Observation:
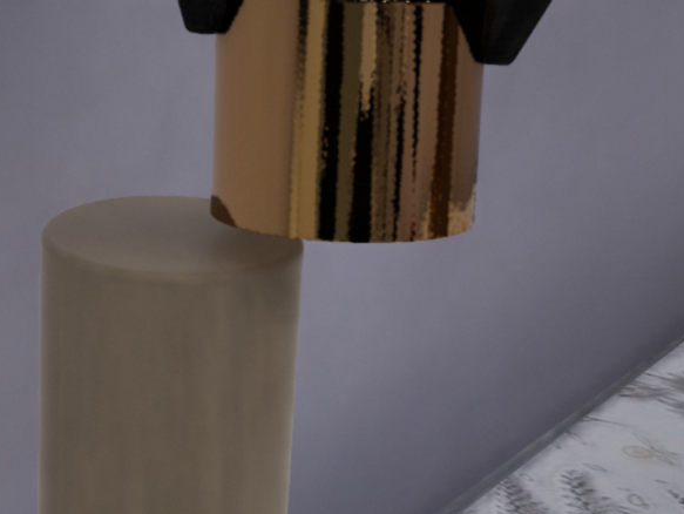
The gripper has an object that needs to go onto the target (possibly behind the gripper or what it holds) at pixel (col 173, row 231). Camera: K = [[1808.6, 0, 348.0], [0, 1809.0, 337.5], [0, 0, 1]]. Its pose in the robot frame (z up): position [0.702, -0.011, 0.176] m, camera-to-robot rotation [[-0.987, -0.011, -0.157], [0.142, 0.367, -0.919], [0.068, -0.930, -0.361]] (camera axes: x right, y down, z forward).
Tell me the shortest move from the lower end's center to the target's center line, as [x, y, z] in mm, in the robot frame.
[26.8, -6.4, 0.0]
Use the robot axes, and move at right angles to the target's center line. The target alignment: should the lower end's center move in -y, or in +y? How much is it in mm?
6.4 mm -y
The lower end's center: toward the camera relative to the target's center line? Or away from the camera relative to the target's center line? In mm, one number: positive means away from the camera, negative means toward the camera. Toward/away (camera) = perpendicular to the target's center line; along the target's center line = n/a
-3.4
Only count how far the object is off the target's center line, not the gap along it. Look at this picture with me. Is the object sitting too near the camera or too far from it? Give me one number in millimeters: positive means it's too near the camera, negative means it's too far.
+3.4 mm
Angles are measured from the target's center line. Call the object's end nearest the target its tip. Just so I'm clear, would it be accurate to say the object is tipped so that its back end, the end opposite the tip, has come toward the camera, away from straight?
No
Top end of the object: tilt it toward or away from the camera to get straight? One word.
toward
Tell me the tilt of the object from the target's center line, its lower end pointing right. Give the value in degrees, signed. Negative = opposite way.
1
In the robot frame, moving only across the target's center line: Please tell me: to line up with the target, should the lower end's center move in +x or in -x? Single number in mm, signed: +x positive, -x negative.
26.8
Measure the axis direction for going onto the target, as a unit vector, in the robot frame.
[0.00, 0.00, -1.00]
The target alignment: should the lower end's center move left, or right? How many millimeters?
27.4 mm left
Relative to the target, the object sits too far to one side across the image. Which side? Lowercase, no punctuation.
right
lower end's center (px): [342, 216]
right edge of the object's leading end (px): [473, 221]
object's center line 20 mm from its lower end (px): [347, 93]
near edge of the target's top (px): [164, 275]
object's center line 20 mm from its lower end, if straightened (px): [350, 95]
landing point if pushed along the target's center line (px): [340, 247]
